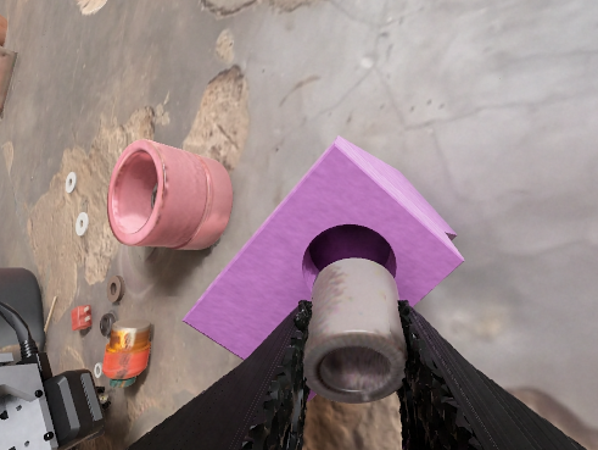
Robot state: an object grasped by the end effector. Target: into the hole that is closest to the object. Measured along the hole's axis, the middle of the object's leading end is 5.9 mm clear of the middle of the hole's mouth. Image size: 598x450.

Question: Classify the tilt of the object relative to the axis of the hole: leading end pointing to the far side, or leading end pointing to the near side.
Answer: near side
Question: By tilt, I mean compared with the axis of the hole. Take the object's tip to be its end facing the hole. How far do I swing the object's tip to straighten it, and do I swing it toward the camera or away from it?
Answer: 9°, away from the camera
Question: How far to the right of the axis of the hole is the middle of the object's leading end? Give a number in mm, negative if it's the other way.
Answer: 1.7
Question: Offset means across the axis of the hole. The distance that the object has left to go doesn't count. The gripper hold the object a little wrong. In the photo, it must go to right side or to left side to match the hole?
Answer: Left side
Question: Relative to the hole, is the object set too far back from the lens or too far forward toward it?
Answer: Too far back from the lens, 5.2 mm.
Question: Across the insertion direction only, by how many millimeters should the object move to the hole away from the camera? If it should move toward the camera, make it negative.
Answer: -5.2 mm
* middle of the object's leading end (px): (354, 291)
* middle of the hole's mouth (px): (349, 268)
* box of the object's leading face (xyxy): [312, 256, 396, 322]
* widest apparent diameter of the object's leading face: 85 px
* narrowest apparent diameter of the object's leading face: 65 px
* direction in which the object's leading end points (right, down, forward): [-0.01, -0.48, 0.88]
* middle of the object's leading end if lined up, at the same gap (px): (349, 277)
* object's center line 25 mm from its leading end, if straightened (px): (355, 344)
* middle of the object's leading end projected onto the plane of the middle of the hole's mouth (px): (354, 282)
